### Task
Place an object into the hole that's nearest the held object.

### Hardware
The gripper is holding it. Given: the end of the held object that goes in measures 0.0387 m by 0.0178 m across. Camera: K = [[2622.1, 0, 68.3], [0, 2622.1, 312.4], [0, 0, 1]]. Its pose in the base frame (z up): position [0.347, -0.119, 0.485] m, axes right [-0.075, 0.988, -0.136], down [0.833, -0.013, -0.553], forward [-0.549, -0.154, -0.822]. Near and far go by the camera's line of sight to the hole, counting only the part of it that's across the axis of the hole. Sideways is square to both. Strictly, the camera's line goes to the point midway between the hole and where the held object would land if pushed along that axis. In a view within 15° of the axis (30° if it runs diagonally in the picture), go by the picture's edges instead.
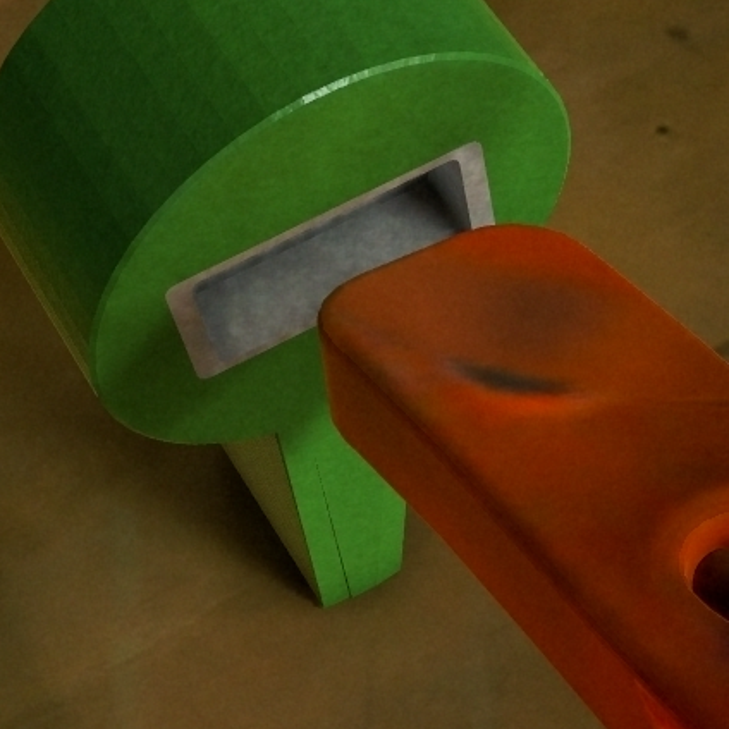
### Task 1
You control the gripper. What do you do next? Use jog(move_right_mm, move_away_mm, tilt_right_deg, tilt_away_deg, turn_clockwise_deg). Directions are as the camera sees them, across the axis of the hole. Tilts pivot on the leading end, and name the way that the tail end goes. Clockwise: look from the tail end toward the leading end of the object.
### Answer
jog(-5.7, 8.7, -8, 11, -10)
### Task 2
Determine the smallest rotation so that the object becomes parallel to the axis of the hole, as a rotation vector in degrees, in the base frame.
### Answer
[-7, 11, -4]
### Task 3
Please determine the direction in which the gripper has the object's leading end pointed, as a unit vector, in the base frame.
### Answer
[-0.80, -0.56, -0.22]
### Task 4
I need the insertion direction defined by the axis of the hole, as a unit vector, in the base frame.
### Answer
[-0.86, -0.50, 0.00]
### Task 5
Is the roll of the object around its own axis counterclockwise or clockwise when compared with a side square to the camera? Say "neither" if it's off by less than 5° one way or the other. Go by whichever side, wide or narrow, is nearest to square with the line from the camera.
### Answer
Clockwise
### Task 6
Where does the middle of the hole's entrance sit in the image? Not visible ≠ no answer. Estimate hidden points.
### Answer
[336, 262]
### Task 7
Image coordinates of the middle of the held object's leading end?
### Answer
[416, 298]
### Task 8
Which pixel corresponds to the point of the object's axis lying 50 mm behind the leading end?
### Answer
[662, 534]
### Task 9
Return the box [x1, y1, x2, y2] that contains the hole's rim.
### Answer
[192, 160, 472, 361]
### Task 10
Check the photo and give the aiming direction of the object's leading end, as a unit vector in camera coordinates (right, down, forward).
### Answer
[-0.46, -0.54, 0.71]
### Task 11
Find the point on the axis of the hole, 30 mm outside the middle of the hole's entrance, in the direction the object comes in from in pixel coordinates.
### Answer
[453, 429]
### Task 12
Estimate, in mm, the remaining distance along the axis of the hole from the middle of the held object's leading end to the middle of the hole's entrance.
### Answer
16 mm
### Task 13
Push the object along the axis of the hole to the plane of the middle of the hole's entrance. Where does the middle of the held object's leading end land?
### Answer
[352, 209]
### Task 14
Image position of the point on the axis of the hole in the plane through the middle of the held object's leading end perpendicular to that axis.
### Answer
[398, 351]
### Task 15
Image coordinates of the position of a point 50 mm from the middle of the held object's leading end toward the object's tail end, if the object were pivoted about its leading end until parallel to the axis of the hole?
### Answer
[635, 605]
